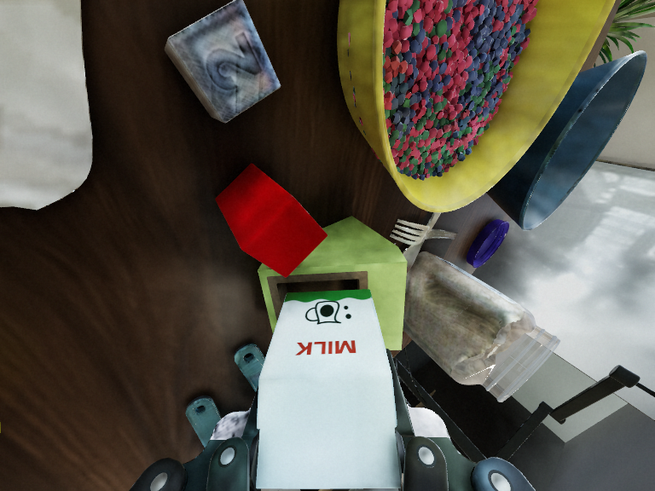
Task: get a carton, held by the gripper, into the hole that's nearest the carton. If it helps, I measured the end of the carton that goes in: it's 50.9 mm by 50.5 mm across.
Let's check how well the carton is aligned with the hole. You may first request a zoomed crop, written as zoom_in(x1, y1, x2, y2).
zoom_in(140, 120, 500, 480)
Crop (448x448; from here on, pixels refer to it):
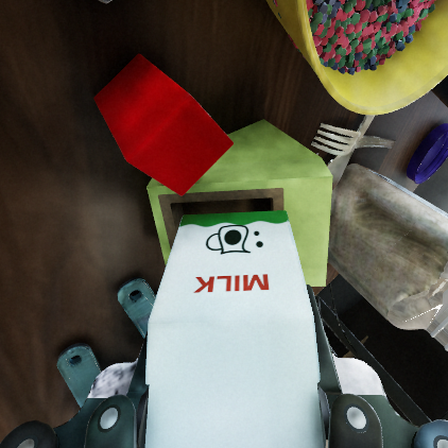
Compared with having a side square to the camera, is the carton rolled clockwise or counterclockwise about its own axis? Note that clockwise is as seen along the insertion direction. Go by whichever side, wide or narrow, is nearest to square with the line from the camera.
Counterclockwise
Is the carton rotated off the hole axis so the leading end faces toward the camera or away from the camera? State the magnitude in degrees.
1° toward
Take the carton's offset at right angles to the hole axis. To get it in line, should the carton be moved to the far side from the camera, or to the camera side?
To the far side from the camera, 2.5 mm.
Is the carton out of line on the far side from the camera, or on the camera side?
On the camera side, 2.5 mm.
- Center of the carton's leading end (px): (237, 251)
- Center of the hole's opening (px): (225, 241)
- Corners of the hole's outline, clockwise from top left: (170, 203), (273, 197), (275, 276), (185, 279)
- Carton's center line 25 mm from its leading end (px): (236, 293)
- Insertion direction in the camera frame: [0.03, -0.40, 0.91]
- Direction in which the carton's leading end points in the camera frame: [0.03, -0.43, 0.90]
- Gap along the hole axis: 0.0099 m
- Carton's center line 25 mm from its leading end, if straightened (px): (236, 292)
